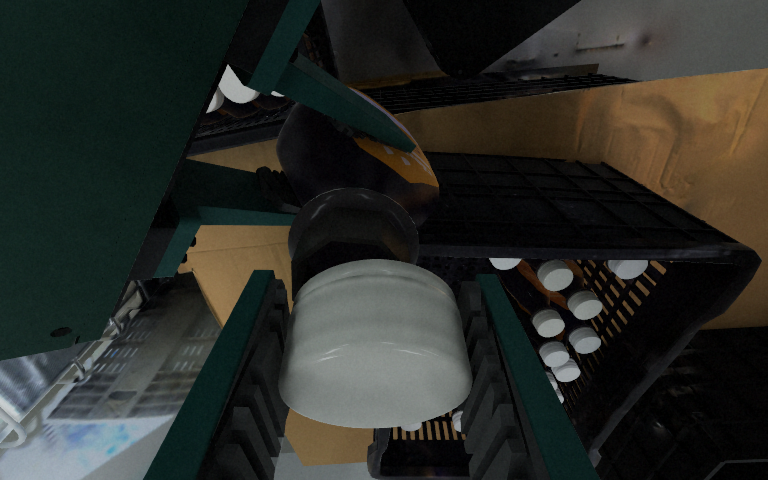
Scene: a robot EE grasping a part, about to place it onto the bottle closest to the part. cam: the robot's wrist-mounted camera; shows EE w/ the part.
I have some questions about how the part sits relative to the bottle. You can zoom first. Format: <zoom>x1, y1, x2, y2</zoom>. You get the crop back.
<zoom>230, 140, 560, 470</zoom>
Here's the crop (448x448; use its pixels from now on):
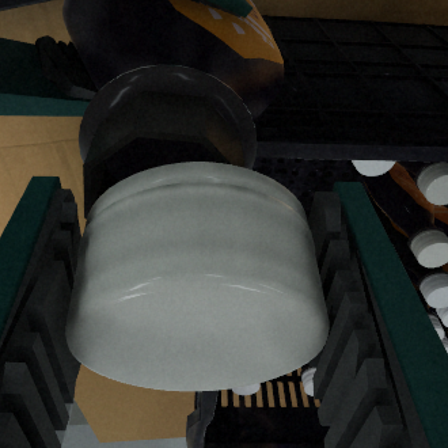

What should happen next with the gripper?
Tilt the part's tail end 11° towards the camera, pivoting on its leading end. Shift the part 6 mm left. Then guide it straight on.

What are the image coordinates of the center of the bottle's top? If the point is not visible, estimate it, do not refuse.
(164, 200)

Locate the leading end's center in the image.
(197, 235)

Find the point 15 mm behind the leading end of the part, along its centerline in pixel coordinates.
(198, 323)

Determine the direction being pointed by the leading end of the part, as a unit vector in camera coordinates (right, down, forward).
[-0.03, -0.68, 0.73]

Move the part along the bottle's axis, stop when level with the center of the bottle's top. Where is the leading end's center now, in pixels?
(197, 201)

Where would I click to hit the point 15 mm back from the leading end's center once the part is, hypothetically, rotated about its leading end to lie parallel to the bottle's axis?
(196, 311)
